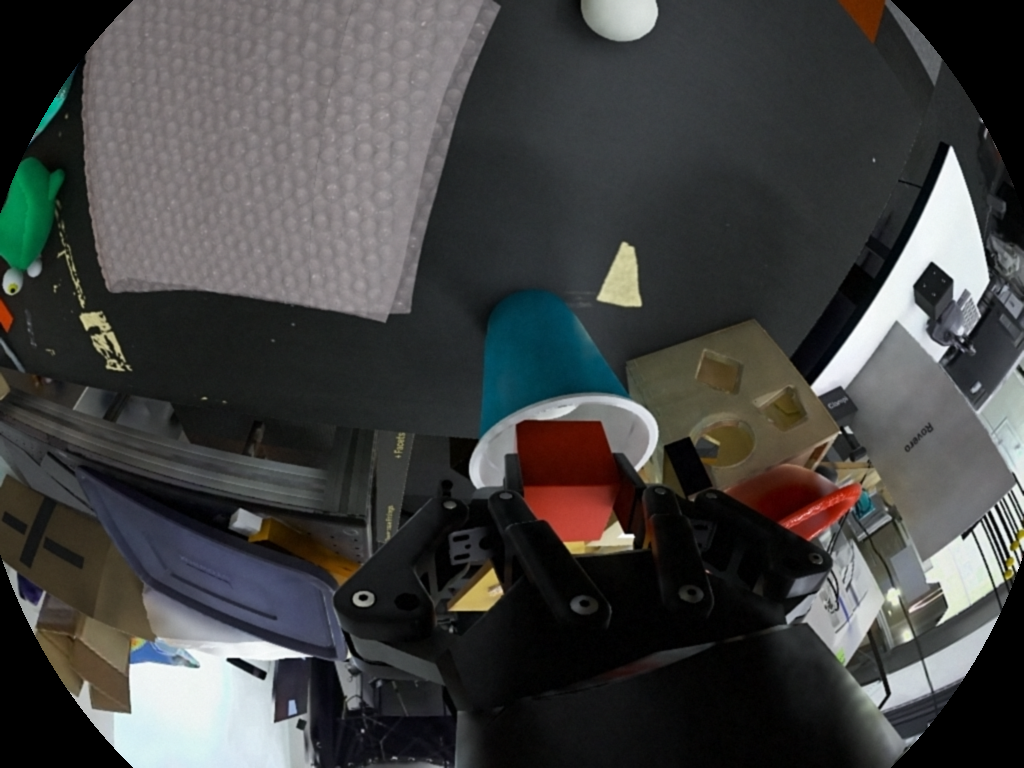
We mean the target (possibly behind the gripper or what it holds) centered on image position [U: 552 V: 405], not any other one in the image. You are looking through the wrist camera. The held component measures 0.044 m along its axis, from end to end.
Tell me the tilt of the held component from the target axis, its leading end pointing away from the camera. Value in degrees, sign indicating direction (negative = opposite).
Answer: 13

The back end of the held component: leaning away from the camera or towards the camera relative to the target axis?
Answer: Towards

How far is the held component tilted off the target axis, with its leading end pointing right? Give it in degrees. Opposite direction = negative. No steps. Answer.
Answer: 3

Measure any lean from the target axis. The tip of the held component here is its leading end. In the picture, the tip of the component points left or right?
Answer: right

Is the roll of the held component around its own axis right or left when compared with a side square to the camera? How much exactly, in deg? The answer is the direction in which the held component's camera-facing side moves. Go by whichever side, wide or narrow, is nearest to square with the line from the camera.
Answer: Right, 14 deg

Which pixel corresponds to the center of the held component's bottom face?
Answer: [554, 451]

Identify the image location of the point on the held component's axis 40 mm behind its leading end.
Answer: [563, 510]

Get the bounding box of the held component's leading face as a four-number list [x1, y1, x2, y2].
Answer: [511, 418, 601, 478]

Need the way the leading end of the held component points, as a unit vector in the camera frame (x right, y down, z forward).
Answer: [-0.03, -0.55, 0.84]

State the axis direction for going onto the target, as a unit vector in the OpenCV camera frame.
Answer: [-0.13, -0.70, 0.70]

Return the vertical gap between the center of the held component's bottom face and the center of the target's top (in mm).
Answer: 31.4 mm

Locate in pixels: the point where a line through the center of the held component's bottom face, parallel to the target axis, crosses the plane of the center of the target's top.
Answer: [543, 408]
